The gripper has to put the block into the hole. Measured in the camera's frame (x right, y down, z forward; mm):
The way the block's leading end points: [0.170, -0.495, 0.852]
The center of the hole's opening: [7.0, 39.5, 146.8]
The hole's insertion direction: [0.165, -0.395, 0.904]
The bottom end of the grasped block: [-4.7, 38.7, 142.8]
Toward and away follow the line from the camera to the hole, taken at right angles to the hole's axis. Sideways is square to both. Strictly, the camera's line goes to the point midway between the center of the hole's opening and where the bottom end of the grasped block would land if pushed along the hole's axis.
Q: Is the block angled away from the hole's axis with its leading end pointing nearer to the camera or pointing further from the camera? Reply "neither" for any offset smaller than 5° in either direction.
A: Nearer

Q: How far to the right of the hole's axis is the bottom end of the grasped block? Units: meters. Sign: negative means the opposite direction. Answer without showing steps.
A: -0.011

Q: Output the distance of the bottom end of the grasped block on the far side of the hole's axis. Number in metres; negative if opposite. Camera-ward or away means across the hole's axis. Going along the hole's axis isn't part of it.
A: 0.000
